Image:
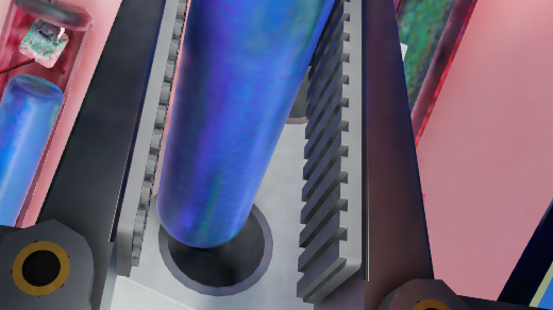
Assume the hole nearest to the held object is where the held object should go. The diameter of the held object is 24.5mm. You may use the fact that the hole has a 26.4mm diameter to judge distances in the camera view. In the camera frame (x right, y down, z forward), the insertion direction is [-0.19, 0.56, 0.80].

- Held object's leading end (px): [201, 210]
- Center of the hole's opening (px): [216, 239]
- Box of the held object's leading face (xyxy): [157, 173, 244, 250]
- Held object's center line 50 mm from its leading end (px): [235, 89]
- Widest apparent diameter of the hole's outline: 99 px
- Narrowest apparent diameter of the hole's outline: 90 px
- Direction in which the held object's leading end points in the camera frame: [-0.19, 0.62, 0.76]
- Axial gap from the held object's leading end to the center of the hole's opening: 2.2 mm
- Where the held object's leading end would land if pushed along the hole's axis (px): [200, 214]
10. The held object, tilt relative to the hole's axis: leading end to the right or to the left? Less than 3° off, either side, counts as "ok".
ok
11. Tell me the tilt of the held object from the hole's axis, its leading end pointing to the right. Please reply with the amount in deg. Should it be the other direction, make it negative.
+1
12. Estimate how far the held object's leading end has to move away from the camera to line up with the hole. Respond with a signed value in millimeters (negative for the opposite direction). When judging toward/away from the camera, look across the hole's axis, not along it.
-5.3
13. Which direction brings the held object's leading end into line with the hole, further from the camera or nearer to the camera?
Nearer
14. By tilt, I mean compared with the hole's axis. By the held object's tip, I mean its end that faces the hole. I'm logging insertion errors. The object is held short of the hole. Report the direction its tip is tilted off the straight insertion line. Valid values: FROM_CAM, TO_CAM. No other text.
TO_CAM
